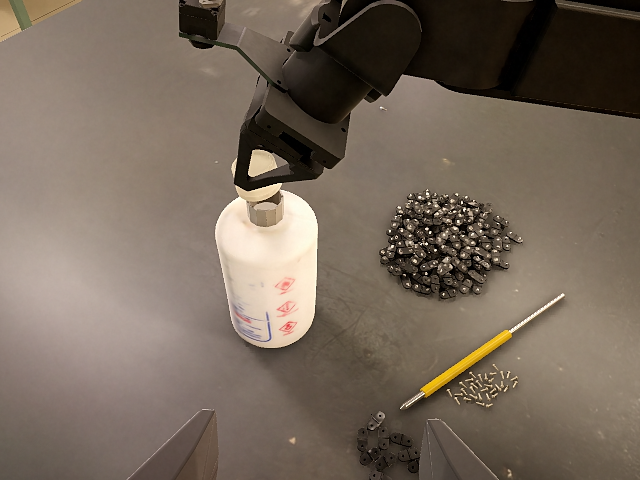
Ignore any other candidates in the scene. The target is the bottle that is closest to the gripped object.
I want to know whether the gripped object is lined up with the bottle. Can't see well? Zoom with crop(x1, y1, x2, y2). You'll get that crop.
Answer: crop(220, 130, 320, 230)
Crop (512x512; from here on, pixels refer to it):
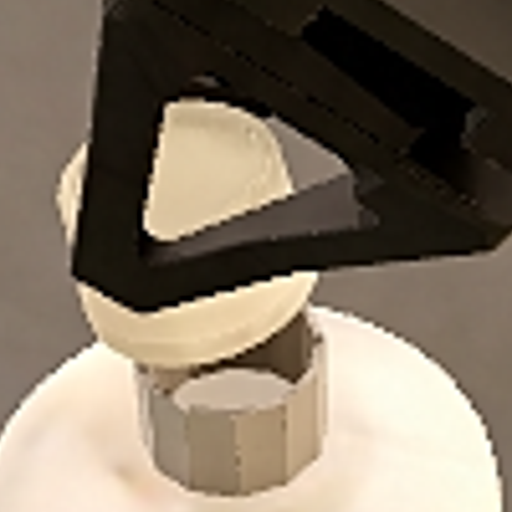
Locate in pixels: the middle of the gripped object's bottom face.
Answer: (203, 285)
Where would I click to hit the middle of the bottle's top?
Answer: (229, 345)
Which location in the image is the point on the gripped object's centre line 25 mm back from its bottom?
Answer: (169, 172)
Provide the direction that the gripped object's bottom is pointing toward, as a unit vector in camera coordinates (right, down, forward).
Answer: [0.14, 0.65, 0.75]
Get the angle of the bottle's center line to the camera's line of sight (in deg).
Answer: 44°
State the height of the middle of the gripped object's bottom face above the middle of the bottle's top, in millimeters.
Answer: 6 mm
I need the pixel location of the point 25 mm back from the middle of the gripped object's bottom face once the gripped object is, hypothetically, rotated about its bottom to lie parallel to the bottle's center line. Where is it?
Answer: (194, 174)
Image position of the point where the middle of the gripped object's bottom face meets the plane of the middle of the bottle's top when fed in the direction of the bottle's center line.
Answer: (205, 311)
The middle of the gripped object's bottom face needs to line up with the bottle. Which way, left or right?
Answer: Right
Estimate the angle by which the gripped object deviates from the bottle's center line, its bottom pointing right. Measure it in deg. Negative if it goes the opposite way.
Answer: +9
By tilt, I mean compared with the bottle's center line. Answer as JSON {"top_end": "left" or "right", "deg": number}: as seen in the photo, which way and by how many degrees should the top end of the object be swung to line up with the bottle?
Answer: {"top_end": "right", "deg": 9}
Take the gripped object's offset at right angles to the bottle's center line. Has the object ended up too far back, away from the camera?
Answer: Yes
